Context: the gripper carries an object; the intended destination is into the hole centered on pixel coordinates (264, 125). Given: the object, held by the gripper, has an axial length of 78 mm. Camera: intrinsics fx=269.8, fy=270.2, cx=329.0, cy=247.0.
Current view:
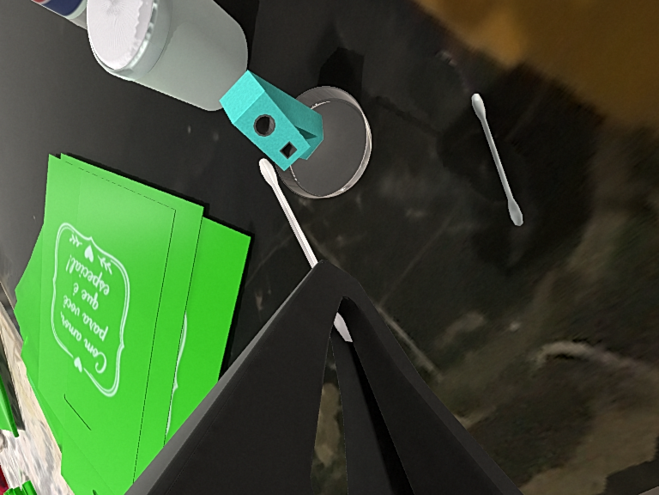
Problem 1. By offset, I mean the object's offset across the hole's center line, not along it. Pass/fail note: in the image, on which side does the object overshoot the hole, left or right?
Left
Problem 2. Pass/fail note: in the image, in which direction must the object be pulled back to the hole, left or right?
Right
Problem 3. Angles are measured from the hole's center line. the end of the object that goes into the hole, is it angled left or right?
right
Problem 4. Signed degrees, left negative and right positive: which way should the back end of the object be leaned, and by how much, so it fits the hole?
+3°
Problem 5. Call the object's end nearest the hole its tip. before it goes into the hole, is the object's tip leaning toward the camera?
yes
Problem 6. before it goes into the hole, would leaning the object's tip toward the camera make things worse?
yes
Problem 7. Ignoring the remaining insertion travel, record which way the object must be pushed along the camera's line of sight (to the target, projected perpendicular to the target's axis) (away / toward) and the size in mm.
Away, 4 mm
